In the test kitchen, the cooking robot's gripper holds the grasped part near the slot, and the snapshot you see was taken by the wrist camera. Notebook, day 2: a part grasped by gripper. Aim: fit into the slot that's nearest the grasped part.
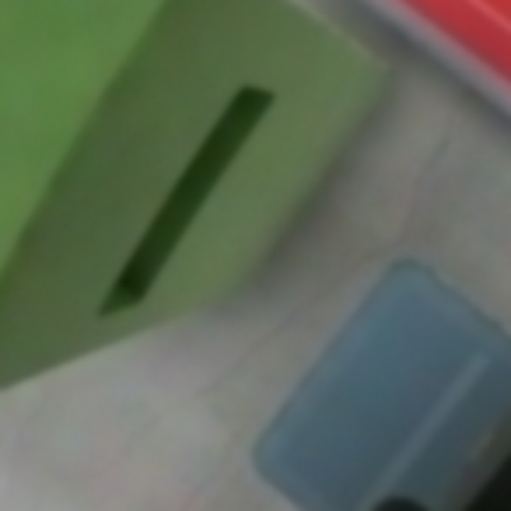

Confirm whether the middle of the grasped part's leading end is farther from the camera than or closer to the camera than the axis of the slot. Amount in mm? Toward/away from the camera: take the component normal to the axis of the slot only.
Closer, 0.4 mm
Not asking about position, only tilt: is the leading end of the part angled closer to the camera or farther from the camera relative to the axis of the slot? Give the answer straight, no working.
Farther
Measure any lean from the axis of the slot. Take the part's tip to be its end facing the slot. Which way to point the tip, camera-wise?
Toward the camera.
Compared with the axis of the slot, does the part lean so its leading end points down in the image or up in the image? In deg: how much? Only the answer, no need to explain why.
Up, 2°
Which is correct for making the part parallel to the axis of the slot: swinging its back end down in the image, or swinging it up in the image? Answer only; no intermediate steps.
Up
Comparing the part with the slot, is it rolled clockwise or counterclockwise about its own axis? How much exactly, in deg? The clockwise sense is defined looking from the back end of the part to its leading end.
Clockwise, 11°
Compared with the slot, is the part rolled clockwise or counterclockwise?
Clockwise
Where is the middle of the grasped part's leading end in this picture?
(328, 356)
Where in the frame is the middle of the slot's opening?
(185, 202)
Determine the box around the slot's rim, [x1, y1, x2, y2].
[93, 83, 278, 319]
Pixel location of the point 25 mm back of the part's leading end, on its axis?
(464, 464)
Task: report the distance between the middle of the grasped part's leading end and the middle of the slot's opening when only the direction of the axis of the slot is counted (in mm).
31.5 mm
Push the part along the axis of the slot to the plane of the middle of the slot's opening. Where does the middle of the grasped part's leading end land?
(165, 227)
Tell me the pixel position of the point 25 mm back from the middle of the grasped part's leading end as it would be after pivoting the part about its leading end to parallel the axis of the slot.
(467, 458)
